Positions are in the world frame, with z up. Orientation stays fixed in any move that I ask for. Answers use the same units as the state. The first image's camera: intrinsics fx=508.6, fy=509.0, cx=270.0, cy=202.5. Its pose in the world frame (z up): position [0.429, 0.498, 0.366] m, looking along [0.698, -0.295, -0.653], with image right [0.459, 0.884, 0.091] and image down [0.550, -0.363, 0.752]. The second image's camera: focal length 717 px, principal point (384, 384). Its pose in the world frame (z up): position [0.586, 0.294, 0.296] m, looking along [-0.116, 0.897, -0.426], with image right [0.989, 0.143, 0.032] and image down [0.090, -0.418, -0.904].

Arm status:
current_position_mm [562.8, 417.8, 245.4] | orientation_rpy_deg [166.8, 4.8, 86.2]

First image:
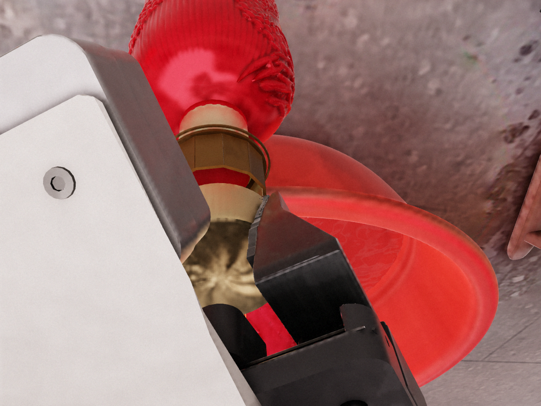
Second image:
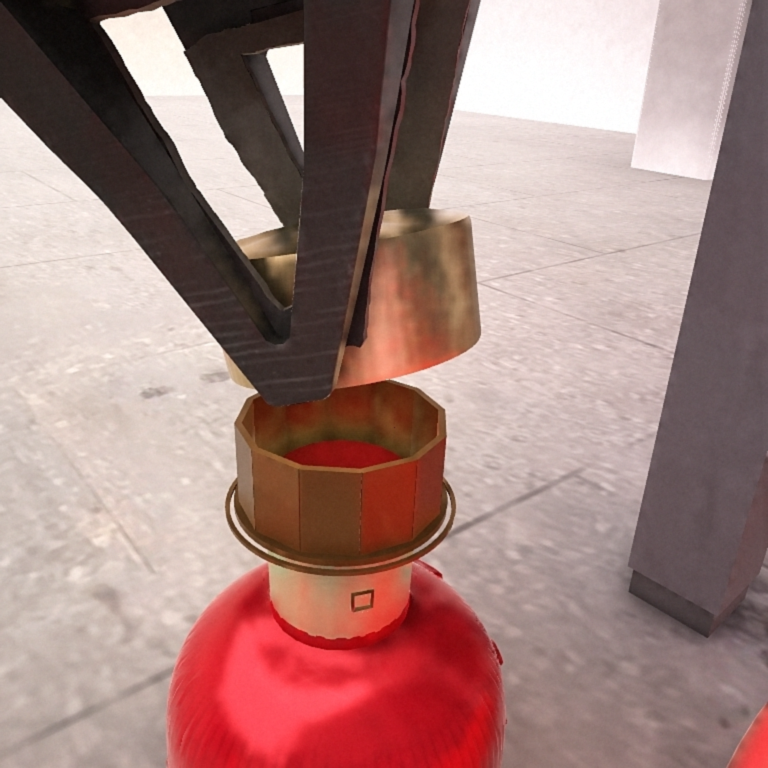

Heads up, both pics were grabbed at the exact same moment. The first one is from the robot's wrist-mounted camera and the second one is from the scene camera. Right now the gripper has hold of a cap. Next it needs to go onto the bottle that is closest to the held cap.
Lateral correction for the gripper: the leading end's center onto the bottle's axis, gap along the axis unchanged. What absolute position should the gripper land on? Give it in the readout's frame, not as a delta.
[560.4, 418.4, 245.4]
